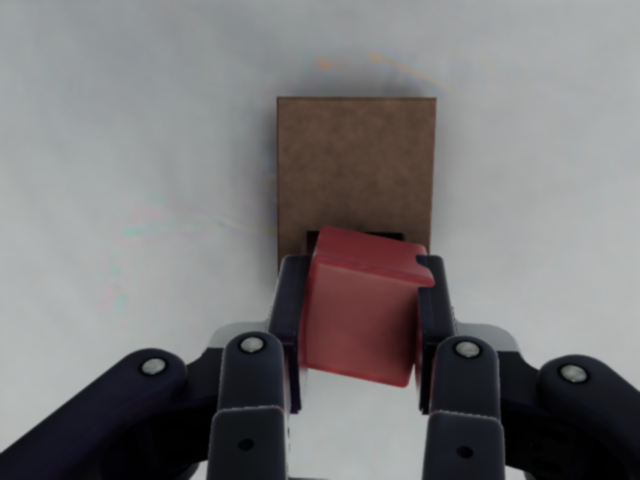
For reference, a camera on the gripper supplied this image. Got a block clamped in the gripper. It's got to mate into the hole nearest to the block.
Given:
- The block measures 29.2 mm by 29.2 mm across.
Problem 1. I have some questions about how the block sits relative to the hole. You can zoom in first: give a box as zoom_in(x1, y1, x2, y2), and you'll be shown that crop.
zoom_in(200, 160, 430, 390)
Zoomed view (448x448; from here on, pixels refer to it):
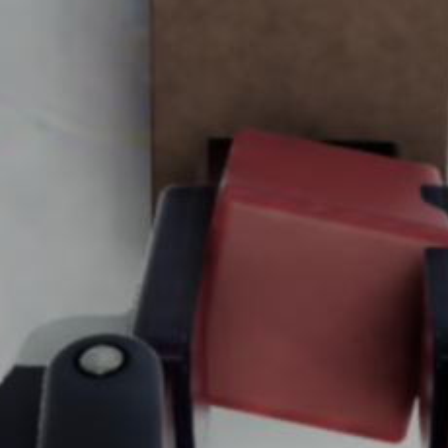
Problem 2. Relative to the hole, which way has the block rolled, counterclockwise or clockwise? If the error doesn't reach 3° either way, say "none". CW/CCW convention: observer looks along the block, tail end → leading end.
clockwise
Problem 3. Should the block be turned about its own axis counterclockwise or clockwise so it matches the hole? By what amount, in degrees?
counterclockwise, 10.9°
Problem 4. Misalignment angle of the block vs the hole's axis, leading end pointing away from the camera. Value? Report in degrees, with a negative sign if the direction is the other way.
-4.8
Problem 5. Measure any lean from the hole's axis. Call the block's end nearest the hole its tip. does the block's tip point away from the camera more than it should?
no
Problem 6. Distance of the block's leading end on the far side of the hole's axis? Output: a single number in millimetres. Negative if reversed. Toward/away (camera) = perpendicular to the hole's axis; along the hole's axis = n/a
-2
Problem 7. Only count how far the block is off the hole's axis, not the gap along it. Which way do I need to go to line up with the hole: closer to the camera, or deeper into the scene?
Deeper into the scene.
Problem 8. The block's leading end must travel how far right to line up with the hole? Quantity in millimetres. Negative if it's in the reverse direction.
-3
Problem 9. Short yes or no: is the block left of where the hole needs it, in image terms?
No
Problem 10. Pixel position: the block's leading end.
[317, 238]
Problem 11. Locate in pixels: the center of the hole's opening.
[296, 237]
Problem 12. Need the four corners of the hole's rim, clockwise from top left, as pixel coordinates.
[197, 137], [400, 141], [393, 335], [196, 329]
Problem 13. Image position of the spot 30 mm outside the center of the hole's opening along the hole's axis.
[289, 300]
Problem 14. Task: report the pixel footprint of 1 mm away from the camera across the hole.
6.4
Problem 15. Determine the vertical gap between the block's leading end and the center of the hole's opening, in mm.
7 mm
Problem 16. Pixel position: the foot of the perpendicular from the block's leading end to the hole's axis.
[295, 250]
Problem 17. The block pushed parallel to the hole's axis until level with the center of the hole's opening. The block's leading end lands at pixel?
[317, 226]
